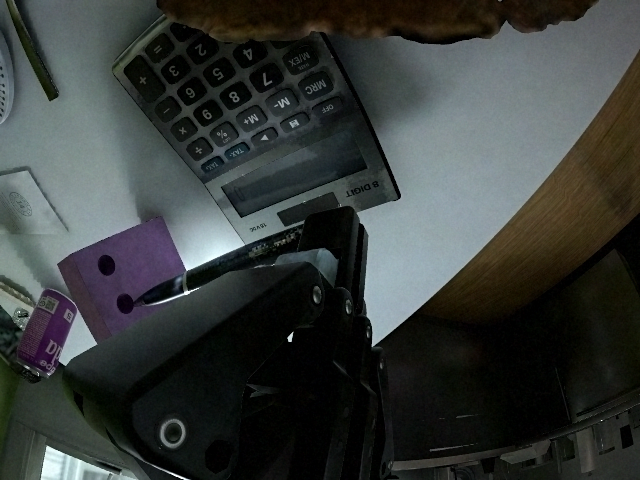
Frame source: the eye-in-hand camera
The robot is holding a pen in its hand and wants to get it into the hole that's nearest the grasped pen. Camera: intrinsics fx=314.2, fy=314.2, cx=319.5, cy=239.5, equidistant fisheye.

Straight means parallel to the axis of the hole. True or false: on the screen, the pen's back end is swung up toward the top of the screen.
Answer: True
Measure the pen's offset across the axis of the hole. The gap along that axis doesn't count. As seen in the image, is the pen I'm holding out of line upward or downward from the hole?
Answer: downward
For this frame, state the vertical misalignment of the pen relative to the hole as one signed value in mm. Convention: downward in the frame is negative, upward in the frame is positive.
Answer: -2.0 mm
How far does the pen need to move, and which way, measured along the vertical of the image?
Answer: 2.0 mm toward the top
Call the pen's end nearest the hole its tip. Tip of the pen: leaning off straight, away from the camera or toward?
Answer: Toward
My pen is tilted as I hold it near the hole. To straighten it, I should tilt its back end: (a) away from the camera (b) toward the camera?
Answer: b
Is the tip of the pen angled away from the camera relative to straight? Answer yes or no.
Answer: no
